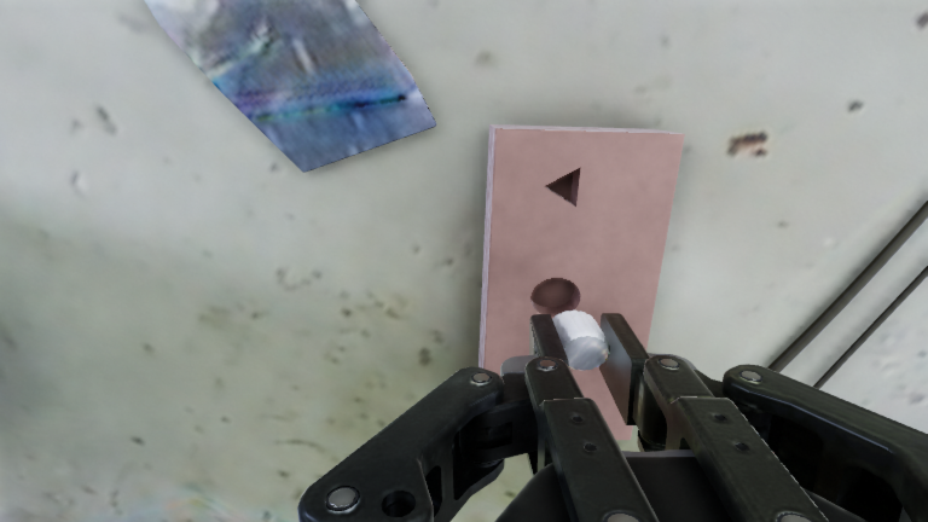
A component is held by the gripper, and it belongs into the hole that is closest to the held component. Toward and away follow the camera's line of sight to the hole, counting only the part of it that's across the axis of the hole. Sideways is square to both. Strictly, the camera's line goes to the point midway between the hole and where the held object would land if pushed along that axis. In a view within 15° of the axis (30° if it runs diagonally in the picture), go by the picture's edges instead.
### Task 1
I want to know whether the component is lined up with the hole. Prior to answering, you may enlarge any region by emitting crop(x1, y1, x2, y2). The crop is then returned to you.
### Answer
crop(510, 220, 650, 360)
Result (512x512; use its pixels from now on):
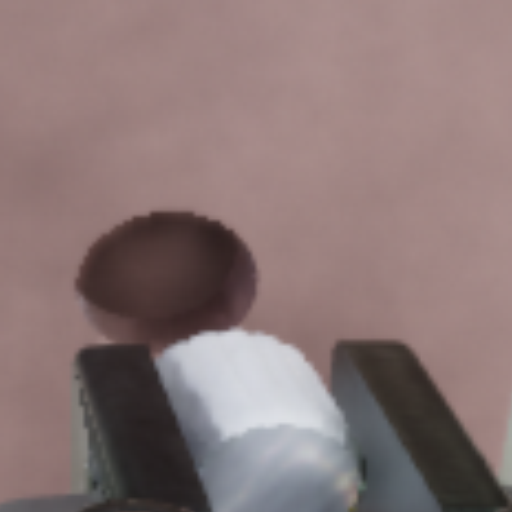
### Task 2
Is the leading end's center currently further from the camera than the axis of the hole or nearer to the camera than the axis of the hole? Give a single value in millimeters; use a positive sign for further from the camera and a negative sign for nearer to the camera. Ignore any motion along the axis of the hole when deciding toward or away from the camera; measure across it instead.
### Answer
1.9
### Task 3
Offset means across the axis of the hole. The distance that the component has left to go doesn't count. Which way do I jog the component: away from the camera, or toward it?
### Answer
toward
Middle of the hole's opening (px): (167, 284)
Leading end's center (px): (226, 403)
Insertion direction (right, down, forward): [-0.03, -0.33, 0.94]
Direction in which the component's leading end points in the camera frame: [-0.05, -0.33, 0.94]
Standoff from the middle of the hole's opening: 25.0 mm
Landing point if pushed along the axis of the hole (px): (171, 299)
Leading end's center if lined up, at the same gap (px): (221, 387)
